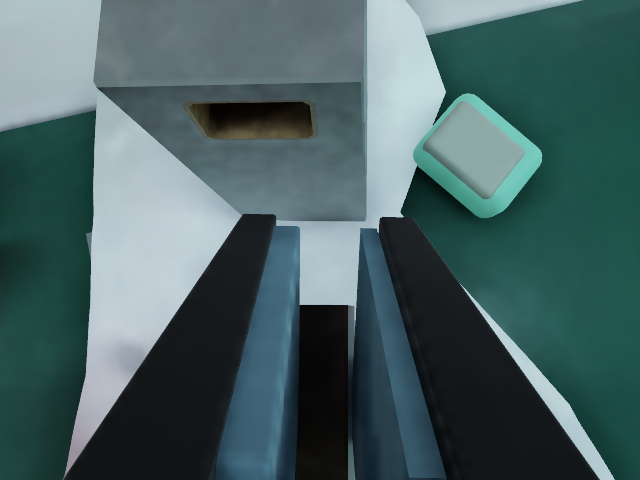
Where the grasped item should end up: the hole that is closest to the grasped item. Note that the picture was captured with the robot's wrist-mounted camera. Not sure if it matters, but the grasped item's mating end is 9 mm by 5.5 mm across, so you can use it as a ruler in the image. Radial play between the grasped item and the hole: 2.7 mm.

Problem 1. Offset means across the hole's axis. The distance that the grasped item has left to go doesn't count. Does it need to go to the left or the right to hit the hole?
left
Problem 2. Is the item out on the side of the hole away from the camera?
Yes
